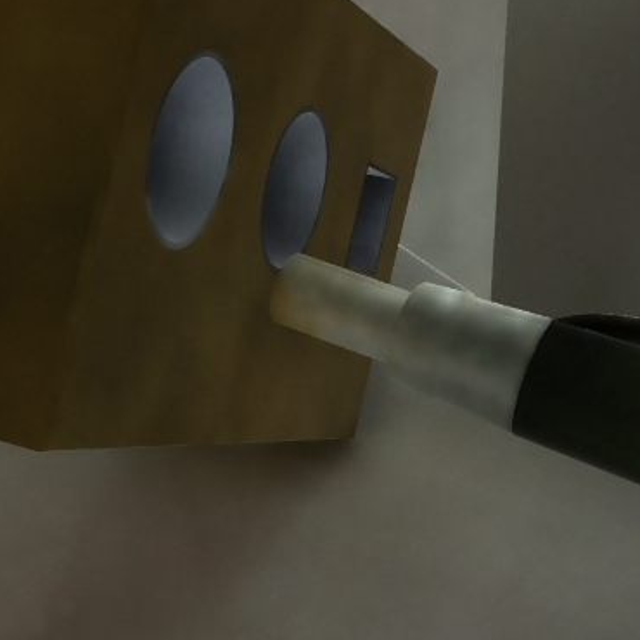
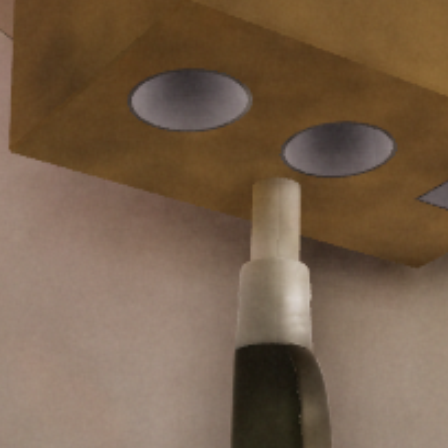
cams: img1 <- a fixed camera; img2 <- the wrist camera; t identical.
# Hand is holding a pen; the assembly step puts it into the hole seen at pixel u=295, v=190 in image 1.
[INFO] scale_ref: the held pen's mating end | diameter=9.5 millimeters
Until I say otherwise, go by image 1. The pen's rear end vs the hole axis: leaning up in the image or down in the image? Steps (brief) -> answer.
Leading end at [284, 286]
20 mm back along its center line: [507, 367]
If it were straight, that would be at [514, 339]
The difference has a component of 29.1 px down in the image
At about 12.57 px/mm, that's 29.1 / 12.57 = 2.3 mm
Its rear end leans asin(2.3 / 20) = 7° that way, so its leading end points up in the image
Answer: down
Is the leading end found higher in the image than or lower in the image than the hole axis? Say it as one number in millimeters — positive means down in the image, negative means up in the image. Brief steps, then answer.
Leading end at [284, 286], hole at [295, 190]
Gap along the axis ≈ 2.3 mm
Pushed straight in, it lands at [259, 280]
Its miss has a component of 95.7 px down in the image
Scale that way ≈ 11.77 px/mm
Offset = 95.7 / 11.77 = 8.1 mm
Answer: 8.1
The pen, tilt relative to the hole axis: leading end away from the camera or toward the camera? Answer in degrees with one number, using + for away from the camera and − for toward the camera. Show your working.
Leading end at [284, 286]
20 mm back along its center line: [507, 367]
If it were straight, that would be at [514, 339]
The difference has a component of 0.8 px away from the camera
At about 2.68 px/mm, that's 0.8 / 2.68 = 0.3 mm
Its rear end leans asin(0.3 / 20) = 1° that way, so its leading end points toward the camera
Answer: -1
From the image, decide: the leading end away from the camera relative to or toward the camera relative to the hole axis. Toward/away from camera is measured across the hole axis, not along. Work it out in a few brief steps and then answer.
Image 1: leading end at [284, 286], hole at [295, 190]
Image 2: leading end at [276, 184], hole at [338, 150]
Let g be the gap along the axis, d the offset away from image 1's camera, and s the offset downward in image 1
s ≈ 8.1 mm
In image 1 it looks 0.7 mm out along the axis: 0.94 g + 0.35 d - 0.01 s = 0.7
In image 2 it looks -8.2 mm across the axis (right is positive): 0.77 d - 0.64 s = -8.2
Solving: g = 2.3 mm, d = -3.9 mm
Answer: toward
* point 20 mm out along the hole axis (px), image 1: [519, 237]
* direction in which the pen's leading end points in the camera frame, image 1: [-0.89, -0.32, 0.32]
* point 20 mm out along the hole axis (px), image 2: [349, 296]
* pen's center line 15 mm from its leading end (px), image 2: [275, 296]
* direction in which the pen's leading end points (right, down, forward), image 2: [0.02, -0.94, 0.35]
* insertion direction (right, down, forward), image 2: [-0.03, -0.90, 0.44]
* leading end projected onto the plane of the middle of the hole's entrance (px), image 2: [275, 169]
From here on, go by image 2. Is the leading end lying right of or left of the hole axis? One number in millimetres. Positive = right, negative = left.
-8.2
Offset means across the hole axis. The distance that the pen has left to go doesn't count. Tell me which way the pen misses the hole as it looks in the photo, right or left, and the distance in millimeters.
Left, 8.2 millimeters
